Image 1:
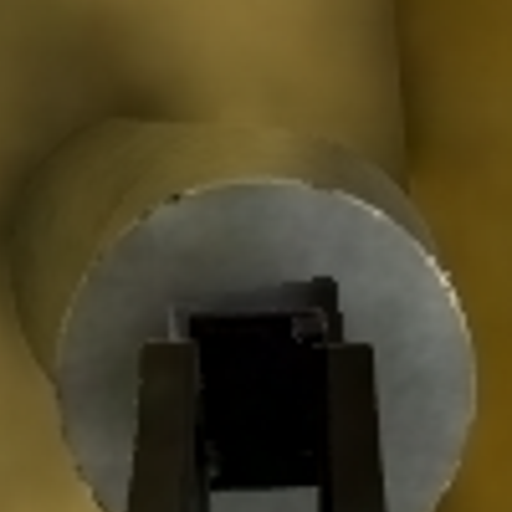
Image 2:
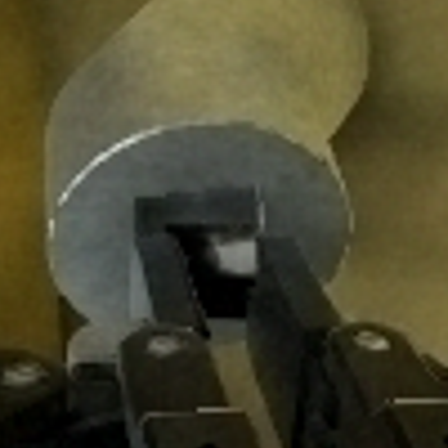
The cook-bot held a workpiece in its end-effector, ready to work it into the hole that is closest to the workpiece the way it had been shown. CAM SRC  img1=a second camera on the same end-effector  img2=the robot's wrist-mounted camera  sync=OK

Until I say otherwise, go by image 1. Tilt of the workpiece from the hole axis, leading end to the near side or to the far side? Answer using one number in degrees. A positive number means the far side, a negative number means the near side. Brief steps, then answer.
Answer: If it were straight, the workpiece would be seen about 23° from end-on
It's seen about 27° from end-on
Its back end leans 27 - 23 = 4° to the far side, so its leading end points to the near side
=> -4
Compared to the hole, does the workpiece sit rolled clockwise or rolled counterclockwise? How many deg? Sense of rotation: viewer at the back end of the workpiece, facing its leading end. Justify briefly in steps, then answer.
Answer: Across its leading end, its midline runs from (186, 388) to (324, 386)
Matched to the hole, that would run from (187, 398) to (323, 376)
So it's rolled about 9° clockwise
=> 9° clockwise
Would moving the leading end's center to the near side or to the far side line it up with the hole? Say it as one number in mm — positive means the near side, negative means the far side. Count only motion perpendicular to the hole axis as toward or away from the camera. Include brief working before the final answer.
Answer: Image 1: leading end at (255, 387), hole at (263, 386)
Image 2: leading end at (209, 270), hole at (202, 247)
Let g be the gap along the axis, d the offset away from image 1's camera, and s the offset to the right in image 1
s ≈ -1.1 mm
In image 1 it looks 0.2 mm out along the axis: 0.38 g + 0.92 d + 0.01 s = 0.2
In image 2 it looks 4.1 mm out along the axis: 0.69 g - 0.69 d - 0.22 s = 4.1
Solving: g = 4.1 mm, d = -1.5 mm
=> -1.5
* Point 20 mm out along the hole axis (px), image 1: (261, 457)
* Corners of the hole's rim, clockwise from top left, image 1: (160, 302), (334, 275), (367, 470), (195, 496)
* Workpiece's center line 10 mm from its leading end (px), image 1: (255, 427)
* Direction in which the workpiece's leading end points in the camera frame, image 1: [0.01, -0.14, 0.99]
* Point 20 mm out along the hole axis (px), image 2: (216, 331)
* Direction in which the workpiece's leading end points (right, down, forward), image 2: [0.05, -0.67, 0.74]
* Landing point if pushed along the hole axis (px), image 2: (206, 254)
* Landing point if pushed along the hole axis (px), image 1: (256, 374)
